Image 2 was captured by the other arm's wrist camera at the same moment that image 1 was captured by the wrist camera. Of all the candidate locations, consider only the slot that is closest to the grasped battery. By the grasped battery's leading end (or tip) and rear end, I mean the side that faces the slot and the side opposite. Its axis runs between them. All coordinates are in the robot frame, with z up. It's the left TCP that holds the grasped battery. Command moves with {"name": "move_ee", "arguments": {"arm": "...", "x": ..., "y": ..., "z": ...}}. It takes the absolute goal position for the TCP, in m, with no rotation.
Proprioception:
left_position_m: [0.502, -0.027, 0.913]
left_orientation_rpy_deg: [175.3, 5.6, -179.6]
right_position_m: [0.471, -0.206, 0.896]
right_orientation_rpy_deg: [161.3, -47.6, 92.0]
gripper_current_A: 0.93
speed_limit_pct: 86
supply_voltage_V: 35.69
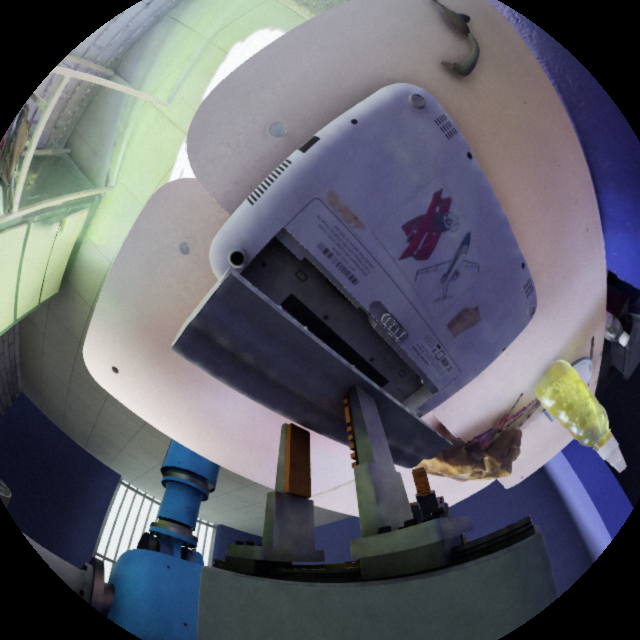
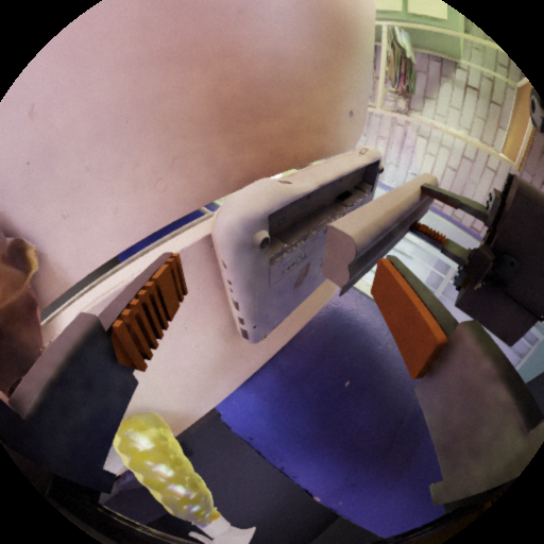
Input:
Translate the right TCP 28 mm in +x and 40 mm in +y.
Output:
{"name": "move_ee", "arguments": {"arm": "right", "x": 0.499, "y": -0.166, "z": 0.896}}
